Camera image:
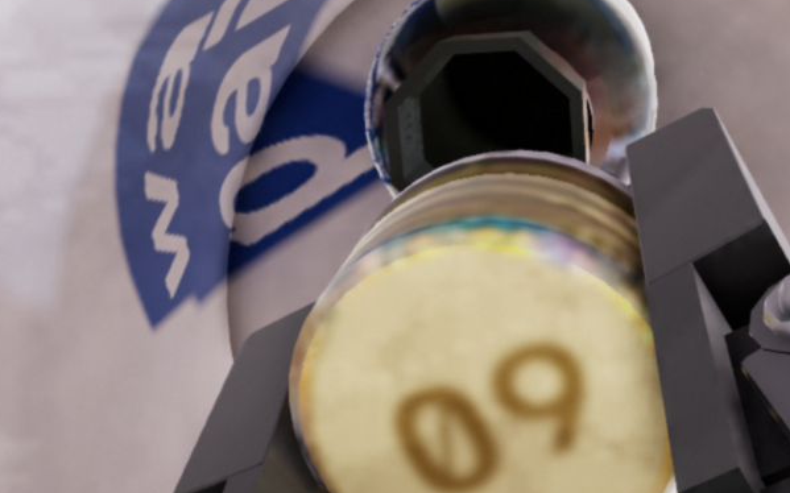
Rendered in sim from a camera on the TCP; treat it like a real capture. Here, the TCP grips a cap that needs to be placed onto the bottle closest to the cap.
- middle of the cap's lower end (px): (520, 311)
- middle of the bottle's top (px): (485, 139)
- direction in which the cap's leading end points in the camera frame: [0.09, -0.28, 0.95]
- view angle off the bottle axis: 11°
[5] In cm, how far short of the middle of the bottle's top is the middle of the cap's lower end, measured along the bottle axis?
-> Unclear when looking along the axis: about 2.9 to 4.2 cm. A look from the side would help.
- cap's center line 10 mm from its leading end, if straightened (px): (508, 353)
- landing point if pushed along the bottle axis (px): (544, 225)
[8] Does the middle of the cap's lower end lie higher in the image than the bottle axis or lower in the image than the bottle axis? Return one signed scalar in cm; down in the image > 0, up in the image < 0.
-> 0.9
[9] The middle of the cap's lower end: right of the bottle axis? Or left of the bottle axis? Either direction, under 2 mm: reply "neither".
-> right
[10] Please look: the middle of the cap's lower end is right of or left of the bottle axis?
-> right
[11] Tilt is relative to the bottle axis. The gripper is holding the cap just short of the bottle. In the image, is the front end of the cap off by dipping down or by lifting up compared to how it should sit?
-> up
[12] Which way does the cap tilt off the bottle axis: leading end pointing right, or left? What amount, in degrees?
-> 1° right
